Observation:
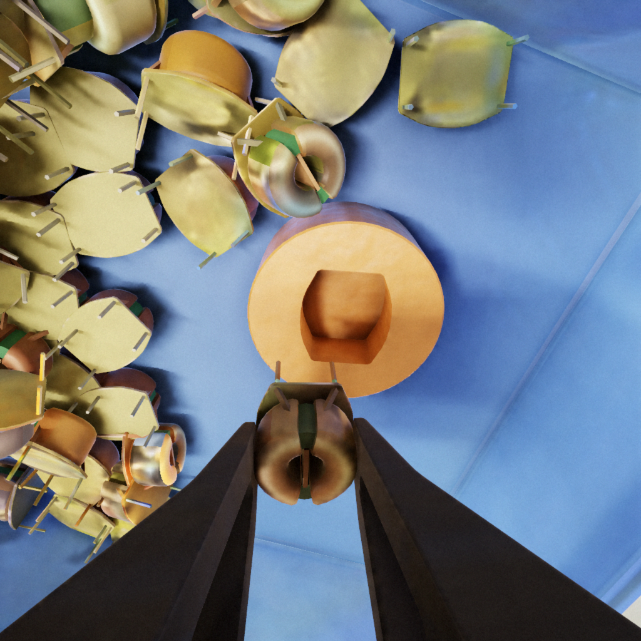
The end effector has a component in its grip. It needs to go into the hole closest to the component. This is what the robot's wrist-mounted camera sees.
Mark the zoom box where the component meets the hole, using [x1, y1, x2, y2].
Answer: [170, 240, 460, 530]
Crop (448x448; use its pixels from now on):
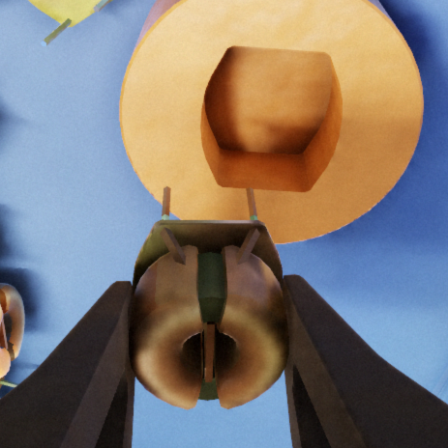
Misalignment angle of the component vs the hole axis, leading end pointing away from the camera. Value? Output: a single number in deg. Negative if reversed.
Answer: 0
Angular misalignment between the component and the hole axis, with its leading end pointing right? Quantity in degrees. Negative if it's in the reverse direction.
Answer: -3
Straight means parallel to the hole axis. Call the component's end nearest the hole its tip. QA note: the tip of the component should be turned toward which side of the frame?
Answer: Right
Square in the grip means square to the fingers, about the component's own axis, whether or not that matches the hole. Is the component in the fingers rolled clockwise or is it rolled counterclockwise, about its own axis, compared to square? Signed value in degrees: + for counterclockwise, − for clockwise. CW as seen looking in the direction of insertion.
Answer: -3
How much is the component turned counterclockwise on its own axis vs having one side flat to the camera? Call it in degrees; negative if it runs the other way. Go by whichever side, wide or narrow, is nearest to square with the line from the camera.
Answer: -3
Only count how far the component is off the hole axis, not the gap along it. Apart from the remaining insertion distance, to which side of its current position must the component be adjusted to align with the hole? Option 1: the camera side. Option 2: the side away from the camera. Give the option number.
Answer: 1
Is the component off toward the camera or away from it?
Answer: away
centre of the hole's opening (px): [271, 123]
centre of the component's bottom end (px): [206, 249]
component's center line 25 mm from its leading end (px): [209, 341]
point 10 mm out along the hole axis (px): [273, 144]
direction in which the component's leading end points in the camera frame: [-0.05, -0.44, 0.90]
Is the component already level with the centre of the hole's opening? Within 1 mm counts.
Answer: no
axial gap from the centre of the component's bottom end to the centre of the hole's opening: 2.20 cm
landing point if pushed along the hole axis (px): [210, 190]
